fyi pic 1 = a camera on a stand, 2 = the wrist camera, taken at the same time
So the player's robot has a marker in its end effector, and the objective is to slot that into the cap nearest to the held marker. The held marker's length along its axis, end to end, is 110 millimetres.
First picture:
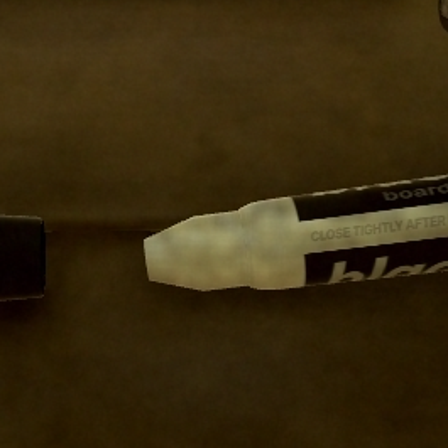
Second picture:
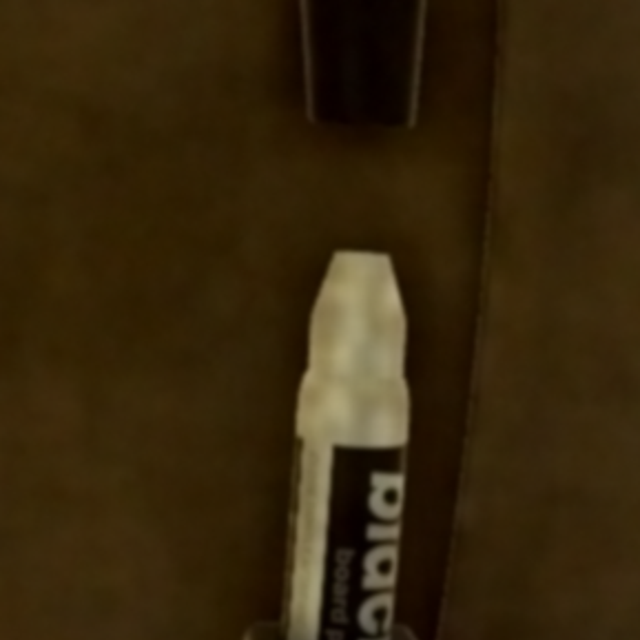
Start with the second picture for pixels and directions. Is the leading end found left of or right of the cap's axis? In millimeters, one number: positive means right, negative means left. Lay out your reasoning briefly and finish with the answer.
Leading end at [361, 253], cap at [361, 122]
Gap along the axis ≈ 20.2 mm
Pushed straight in, it lands at [365, 122]
Its miss has a component of 4.5 px right
Scale that way ≈ 6.78 px/mm
Offset = 4.5 / 6.78 = 0.7 mm
=> +0.7
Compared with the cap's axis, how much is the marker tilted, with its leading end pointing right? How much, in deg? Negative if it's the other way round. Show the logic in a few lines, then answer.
Leading end at [361, 253]
50 mm back along its center line: [341, 568]
If it were straight, that would be at [344, 550]
The difference has a component of 1.7 px left
At about 6.02 px/mm, that's 1.7 / 6.02 = 0.3 mm
Its back end leans asin(0.3 / 50) = 0° that way
=> 0
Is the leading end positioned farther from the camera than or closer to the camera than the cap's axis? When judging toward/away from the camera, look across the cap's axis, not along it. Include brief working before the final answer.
The second picture: leading end at [361, 253], cap at [361, 122]
The first picture: leading end at [147, 259], cap at [41, 257]
Let g be the gap along the axis, d the offset away from the second picture's camera, and s the offset to the right in the second picture
s ≈ 0.7 mm
In the second picture it looks 20.2 mm out along the axis: 1.0 g + 0.01 d = 20.2
In the first picture it looks 0.8 mm across the axis (down is positive): 0.68 d - 0.74 s = 0.8
Solving: g = 20.2 mm, d = 1.9 mm
=> Farther
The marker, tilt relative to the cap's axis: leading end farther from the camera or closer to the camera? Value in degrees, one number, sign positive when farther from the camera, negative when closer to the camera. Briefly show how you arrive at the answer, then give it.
Leading end at [361, 253]
50 mm back along its center line: [341, 568]
If it were straight, that would be at [344, 550]
The difference has a component of 22.0 px closer to the camera
At about 2.63 px/mm, that's 22.0 / 2.63 = 8.4 mm
Its back end leans asin(8.4 / 50) = 10° that way, so its leading end points farther from the camera
=> +10
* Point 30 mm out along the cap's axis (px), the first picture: [198, 254]
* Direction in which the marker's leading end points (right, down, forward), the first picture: [-0.99, 0.13, 0.10]
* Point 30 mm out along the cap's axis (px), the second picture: [354, 318]
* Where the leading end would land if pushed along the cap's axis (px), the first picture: [42, 261]
